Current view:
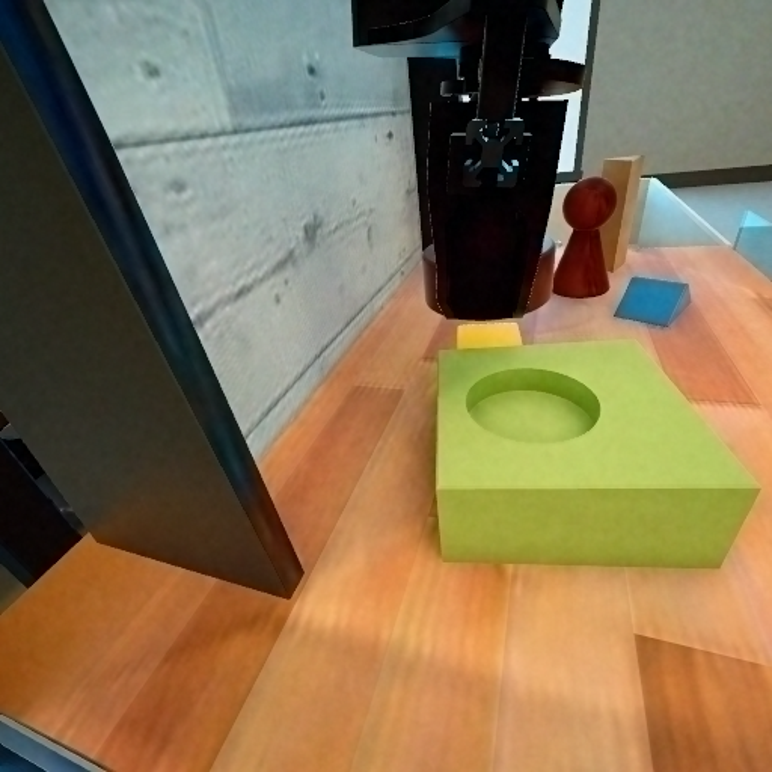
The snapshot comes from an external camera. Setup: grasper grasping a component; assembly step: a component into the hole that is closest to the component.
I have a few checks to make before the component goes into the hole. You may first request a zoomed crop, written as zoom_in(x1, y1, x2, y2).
zoom_in(320, 170, 660, 510)
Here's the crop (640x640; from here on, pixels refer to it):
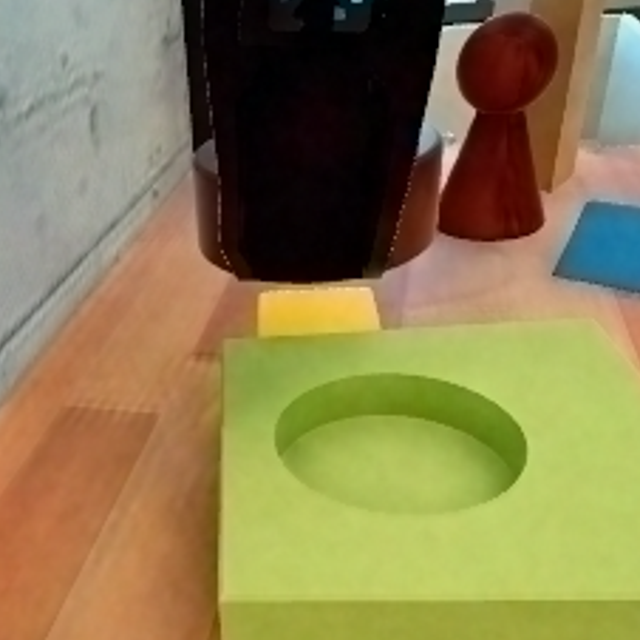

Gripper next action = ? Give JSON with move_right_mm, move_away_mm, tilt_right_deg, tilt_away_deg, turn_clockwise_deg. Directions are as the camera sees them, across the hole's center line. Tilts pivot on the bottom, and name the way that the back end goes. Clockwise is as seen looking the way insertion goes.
{"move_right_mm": 15.2, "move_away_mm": -17.1, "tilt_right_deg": 1, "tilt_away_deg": 0, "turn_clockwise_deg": 0}

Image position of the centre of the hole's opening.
(395, 435)

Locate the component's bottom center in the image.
(313, 237)

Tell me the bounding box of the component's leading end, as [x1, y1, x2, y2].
[198, 197, 435, 286]

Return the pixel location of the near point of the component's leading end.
(305, 287)

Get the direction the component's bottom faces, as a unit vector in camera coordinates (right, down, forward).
[0.14, 0.83, 0.54]

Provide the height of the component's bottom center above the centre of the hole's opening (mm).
30.2 mm

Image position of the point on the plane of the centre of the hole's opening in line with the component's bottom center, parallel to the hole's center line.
(312, 381)
